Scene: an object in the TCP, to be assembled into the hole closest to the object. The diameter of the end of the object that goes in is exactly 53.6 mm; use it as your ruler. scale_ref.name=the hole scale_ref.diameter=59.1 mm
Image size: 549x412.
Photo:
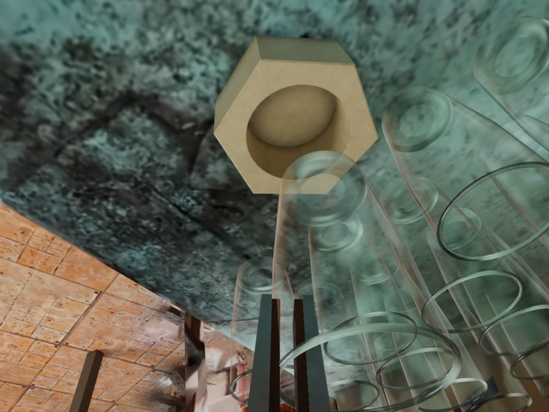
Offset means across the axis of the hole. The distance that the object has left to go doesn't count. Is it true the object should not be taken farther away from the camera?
Yes

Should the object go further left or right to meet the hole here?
left

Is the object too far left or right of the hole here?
right

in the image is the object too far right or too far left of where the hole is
too far right

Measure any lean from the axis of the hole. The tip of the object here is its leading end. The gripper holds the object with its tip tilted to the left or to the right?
The tip is tilted to the right.

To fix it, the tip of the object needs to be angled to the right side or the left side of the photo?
It needs to be angled to the left side.
